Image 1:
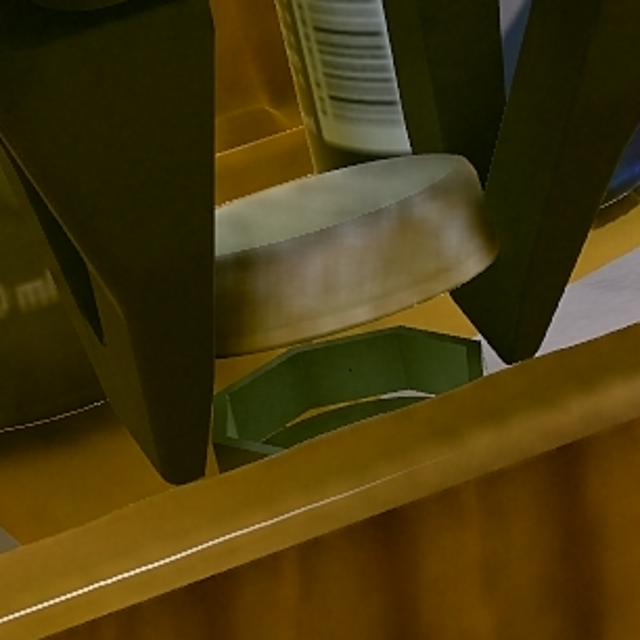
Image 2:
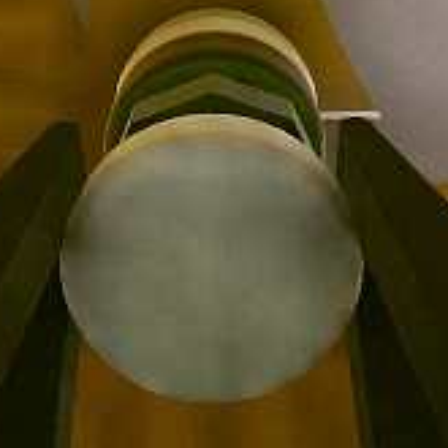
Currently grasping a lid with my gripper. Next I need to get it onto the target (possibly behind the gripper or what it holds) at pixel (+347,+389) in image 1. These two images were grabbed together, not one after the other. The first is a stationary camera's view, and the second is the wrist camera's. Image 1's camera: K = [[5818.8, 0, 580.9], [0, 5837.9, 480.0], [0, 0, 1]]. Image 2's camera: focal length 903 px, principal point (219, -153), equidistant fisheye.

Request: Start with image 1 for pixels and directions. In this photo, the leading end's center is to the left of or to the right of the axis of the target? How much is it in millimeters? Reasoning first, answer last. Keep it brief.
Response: Leading end at (330, 301), target at (347, 389)
Gap along the axis ≈ 9.7 mm
Pushed straight on, it lands at (353, 397)
Its miss has a component of 4.5 px right
Scale that way ≈ 10.87 px/mm
Offset = 4.5 / 10.87 = 0.4 mm
=> 0.4 mm right
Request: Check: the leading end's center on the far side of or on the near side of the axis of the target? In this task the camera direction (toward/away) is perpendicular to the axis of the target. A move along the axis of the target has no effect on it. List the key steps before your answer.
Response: Image 1: leading end at (330, 301), target at (347, 389)
Image 2: leading end at (212, 249), target at (214, 192)
Let g be the gap along the axis, d the offset away from image 1's camera, and s the offset to the right in image 1
s ≈ 0.4 mm
In image 1 it looks 8.1 mm out along the axis: 0.92 g + 0.38 d = 8.1
In image 2 it looks 6.7 mm out along the axis: 0.48 g - 0.84 d + 0.24 s = 6.7
Solving: g = 9.8 mm, d = -2.3 mm
=> Near side
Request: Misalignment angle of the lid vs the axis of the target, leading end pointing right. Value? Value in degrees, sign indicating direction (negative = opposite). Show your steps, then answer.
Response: Leading end at (330, 301)
10 mm back along its center line: (299, 197)
If it were straight, that would be at (307, 201)
The difference has a component of 6.4 px left
At about 11.04 px/mm, that's 6.4 / 11.04 = 0.6 mm
Its rear end leans asin(0.6 / 10) = 3° that way, so its leading end points right
=> 3
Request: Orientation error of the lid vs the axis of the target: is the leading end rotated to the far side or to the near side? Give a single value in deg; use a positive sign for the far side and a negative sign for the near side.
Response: -11
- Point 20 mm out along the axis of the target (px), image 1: (299, 190)
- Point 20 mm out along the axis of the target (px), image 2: (213, 283)
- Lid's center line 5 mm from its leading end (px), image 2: (211, 265)
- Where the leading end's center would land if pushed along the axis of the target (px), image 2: (212, 208)
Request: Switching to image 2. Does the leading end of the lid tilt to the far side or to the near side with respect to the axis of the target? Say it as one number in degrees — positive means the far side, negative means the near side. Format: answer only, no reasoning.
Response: 12
